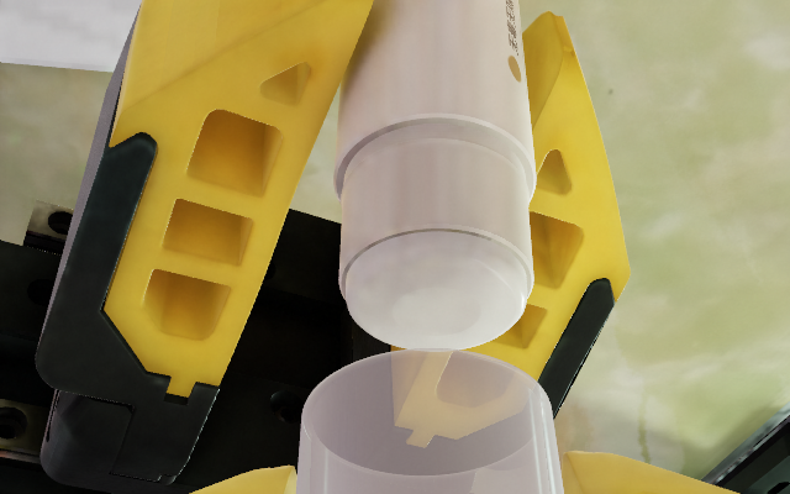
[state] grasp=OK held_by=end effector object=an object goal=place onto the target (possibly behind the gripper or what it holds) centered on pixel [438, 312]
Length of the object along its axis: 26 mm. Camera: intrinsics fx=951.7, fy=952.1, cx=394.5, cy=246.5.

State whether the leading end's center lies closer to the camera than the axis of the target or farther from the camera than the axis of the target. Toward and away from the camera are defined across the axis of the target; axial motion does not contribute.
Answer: closer

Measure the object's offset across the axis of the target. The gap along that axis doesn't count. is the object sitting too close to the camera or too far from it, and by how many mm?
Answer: too close to the camera, 1.9 mm

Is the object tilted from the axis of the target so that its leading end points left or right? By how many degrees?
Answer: 0 degrees

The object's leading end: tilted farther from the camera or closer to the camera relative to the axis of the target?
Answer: farther

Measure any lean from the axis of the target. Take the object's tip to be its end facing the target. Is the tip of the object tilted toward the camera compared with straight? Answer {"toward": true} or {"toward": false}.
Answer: {"toward": false}
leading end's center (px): (426, 418)
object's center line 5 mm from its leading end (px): (428, 462)
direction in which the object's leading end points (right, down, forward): [-0.01, -0.75, 0.66]
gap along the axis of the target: 14.1 mm
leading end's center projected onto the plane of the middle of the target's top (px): (423, 303)
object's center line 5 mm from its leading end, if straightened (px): (427, 464)
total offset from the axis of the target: 2.5 mm
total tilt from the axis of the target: 5 degrees
